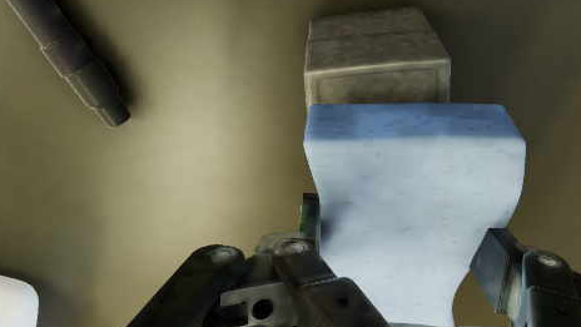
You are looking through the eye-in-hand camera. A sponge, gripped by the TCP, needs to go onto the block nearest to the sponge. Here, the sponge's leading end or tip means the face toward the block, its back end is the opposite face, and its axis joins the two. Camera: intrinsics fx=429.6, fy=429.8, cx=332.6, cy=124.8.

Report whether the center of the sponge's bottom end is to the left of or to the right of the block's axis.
right

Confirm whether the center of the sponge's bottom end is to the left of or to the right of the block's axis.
right

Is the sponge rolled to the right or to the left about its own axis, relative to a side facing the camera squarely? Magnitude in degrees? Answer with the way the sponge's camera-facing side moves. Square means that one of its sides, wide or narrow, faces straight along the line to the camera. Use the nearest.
right, 13.5°

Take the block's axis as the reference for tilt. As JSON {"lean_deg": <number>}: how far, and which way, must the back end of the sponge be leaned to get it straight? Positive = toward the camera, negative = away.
{"lean_deg": 3.9}

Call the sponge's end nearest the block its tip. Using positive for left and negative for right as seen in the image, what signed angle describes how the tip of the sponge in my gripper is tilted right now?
-1.7°

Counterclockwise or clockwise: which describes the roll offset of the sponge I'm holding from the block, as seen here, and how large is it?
Clockwise, 9.0°.

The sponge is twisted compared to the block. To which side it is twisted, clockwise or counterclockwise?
Clockwise

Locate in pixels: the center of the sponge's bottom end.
(390, 212)

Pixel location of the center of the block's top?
(381, 201)

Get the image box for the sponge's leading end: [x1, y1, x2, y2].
[302, 92, 518, 291]

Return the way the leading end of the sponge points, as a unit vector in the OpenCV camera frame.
[0.00, -0.62, 0.79]

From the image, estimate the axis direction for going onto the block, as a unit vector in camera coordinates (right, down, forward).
[-0.01, -0.56, 0.83]
